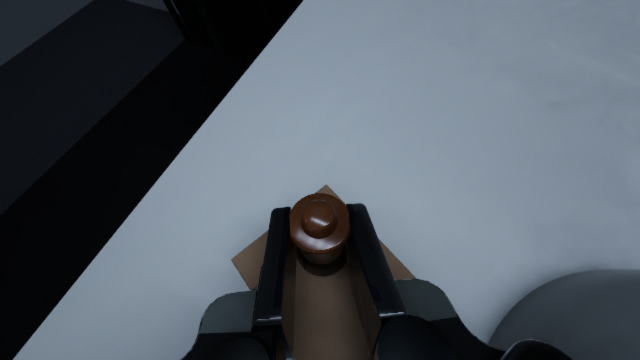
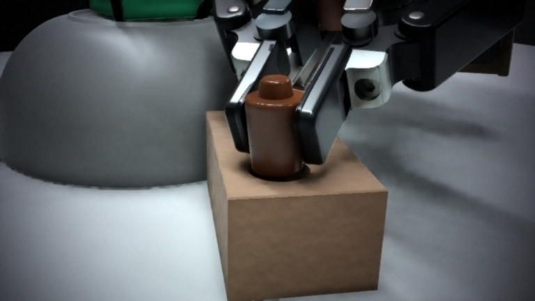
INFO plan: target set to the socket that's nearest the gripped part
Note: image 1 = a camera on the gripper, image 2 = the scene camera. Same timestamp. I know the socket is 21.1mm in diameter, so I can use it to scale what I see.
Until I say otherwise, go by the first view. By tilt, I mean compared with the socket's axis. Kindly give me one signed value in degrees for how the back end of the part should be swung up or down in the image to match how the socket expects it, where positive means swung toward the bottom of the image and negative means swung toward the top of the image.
+3°
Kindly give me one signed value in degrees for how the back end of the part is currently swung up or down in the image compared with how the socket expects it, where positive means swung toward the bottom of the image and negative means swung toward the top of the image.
-3°
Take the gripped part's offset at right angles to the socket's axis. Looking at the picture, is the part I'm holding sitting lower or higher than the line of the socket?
higher
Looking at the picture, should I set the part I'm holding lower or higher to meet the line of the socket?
lower
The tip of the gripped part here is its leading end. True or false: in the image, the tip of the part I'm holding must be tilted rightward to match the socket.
True
